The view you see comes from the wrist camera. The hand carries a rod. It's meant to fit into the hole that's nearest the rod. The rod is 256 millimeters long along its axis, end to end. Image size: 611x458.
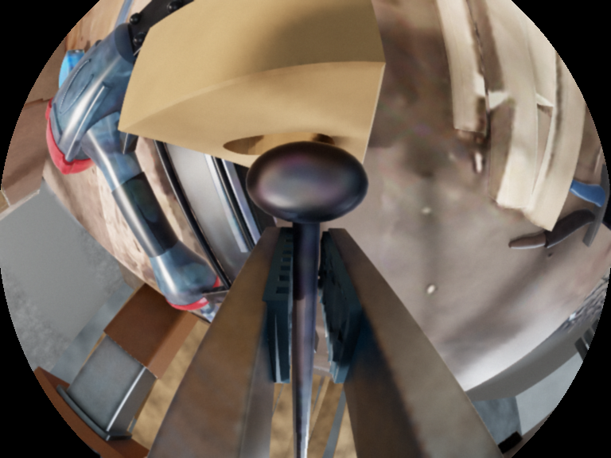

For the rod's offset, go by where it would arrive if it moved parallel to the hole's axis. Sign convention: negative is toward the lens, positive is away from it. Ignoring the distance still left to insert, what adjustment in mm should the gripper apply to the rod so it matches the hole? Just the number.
6.9
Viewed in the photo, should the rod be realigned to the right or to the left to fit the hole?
Left
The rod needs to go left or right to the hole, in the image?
Left
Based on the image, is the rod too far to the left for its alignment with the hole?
No
